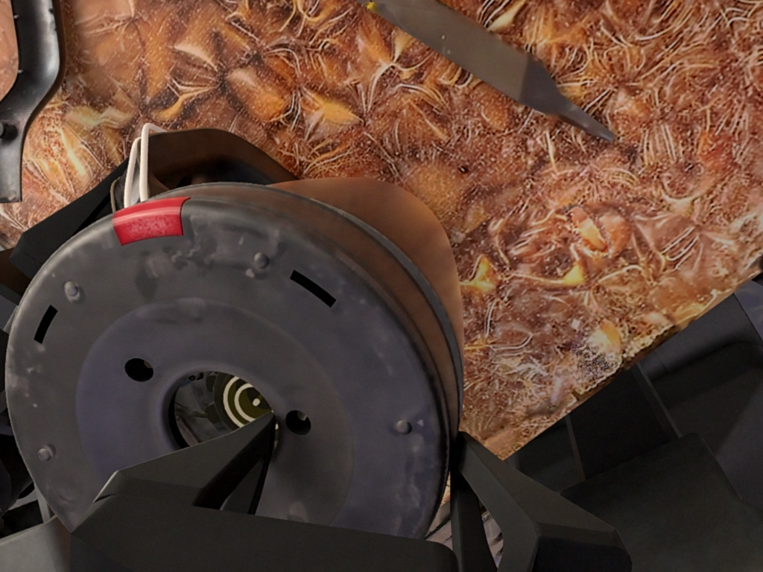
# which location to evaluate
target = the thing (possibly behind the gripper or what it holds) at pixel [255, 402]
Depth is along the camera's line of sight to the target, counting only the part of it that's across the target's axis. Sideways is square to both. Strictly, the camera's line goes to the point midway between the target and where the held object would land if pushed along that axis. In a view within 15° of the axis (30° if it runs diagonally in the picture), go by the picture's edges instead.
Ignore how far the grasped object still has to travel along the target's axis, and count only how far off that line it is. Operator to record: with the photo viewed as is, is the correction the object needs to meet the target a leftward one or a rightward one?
Rightward
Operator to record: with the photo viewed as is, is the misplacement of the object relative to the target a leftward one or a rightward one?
Leftward
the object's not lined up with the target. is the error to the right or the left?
to the left
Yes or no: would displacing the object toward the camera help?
No
